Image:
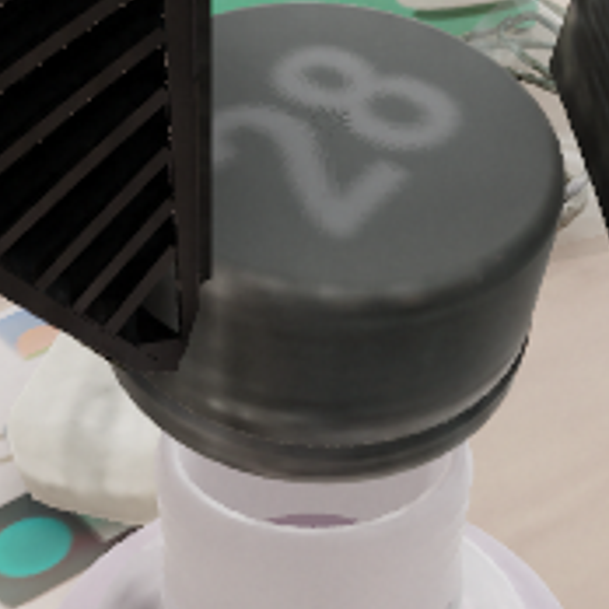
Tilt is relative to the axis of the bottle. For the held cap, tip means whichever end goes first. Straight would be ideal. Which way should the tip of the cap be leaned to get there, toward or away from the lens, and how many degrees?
Toward the lens, 16°
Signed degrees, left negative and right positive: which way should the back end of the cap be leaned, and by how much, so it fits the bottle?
-4°
